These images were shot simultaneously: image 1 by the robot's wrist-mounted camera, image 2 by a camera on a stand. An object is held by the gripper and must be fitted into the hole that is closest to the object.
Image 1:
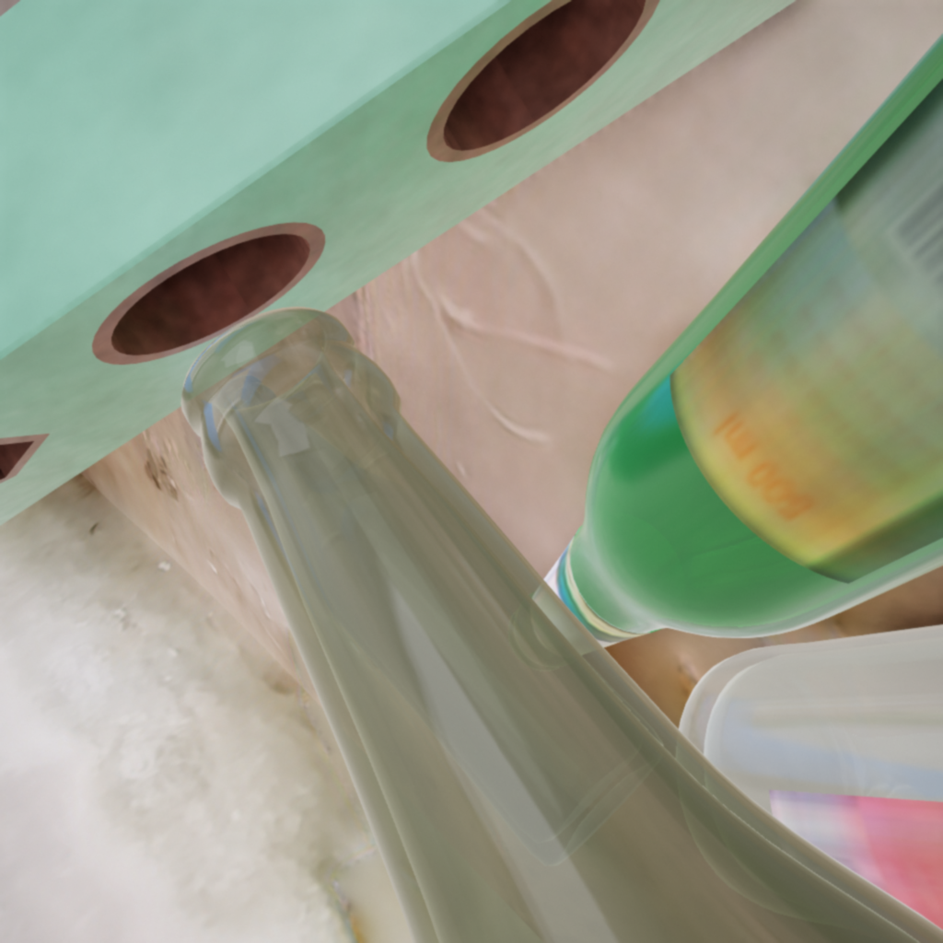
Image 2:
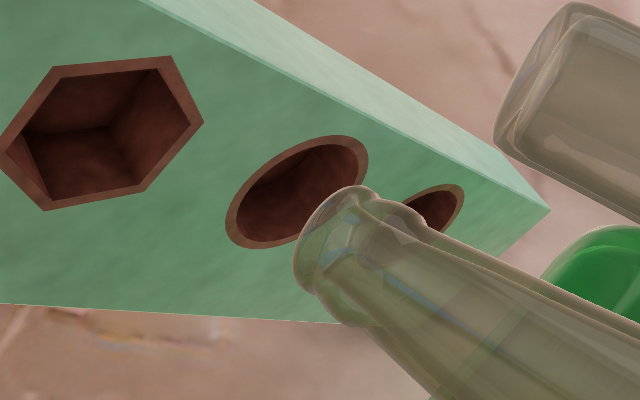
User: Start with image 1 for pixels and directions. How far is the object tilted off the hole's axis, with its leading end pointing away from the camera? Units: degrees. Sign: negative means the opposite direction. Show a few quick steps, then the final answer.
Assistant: If it were straight, the object would be seen about 78° from end-on
It's seen about 58° from end-on
Its rear end leans 78 - 58 = 20° towards the camera, so its leading end points away from the camera
Final answer: 20
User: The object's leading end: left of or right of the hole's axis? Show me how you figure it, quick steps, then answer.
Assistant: Leading end at (262, 364), hole at (215, 297)
Gap along the axis ≈ 12.3 mm
Pushed straight in, it lands at (218, 294)
Its miss has a component of 4.6 px right
Scale that way ≈ 6.74 px/mm
Offset = 4.6 / 6.74 = 0.7 mm
Final answer: Right
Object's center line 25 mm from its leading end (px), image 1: (345, 496)
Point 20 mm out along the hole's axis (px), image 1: (286, 411)
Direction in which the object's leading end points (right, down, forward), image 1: [-0.55, -0.79, 0.29]
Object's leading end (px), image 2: (328, 233)
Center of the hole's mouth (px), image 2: (299, 195)
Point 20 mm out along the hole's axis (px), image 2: (342, 260)
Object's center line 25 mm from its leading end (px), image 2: (417, 293)
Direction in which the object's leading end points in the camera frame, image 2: [-0.74, -0.48, 0.48]
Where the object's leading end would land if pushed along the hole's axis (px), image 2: (302, 194)
